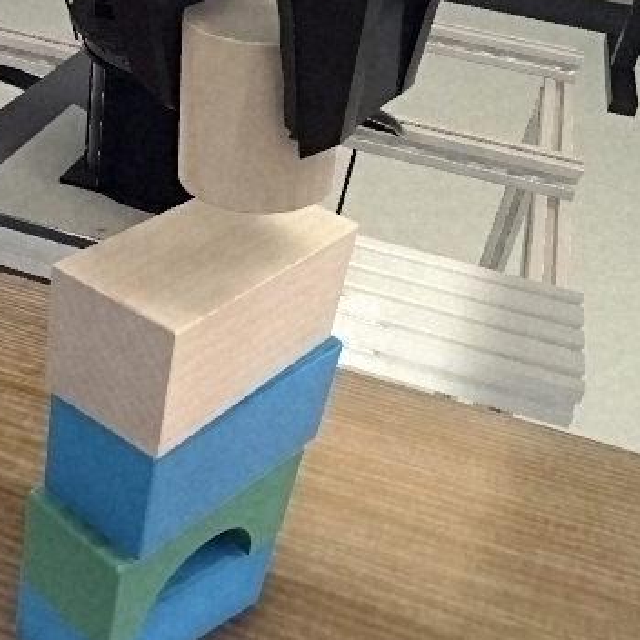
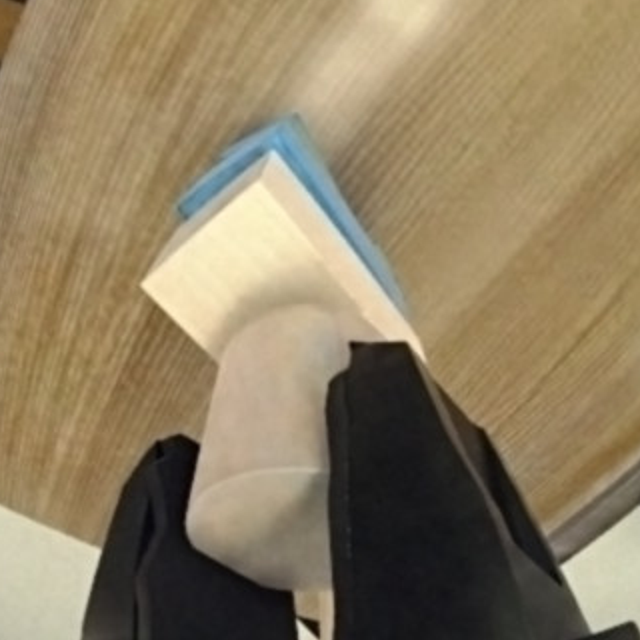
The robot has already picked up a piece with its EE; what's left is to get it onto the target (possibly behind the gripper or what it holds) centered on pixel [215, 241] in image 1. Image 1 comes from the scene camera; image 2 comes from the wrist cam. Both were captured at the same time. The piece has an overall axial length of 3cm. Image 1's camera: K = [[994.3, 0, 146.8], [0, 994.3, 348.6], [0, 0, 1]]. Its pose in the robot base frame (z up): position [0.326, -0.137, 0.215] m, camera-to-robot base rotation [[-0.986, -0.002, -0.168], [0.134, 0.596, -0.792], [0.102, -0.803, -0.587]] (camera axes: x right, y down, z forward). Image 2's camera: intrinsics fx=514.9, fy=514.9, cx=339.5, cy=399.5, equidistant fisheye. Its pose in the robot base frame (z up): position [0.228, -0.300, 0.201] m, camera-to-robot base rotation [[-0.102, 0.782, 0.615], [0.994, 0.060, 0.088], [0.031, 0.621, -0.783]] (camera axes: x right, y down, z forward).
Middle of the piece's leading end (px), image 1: (255, 177)
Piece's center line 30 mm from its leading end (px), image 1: (268, 14)
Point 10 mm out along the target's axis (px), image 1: (223, 195)
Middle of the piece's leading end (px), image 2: (309, 377)
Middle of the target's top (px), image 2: (300, 352)
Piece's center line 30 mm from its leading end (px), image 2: (302, 542)
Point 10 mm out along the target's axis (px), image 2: (298, 384)
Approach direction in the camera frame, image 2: [-0.03, -0.62, 0.78]
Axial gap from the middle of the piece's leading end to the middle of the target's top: 15 mm
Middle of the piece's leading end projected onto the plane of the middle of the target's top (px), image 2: (311, 330)
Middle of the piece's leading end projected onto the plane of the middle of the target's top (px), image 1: (242, 246)

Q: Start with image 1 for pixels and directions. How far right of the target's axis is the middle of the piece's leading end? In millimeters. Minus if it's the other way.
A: 5

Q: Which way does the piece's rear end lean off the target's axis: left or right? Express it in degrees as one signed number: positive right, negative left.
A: -5

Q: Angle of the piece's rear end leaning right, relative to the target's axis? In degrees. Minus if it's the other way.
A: -5
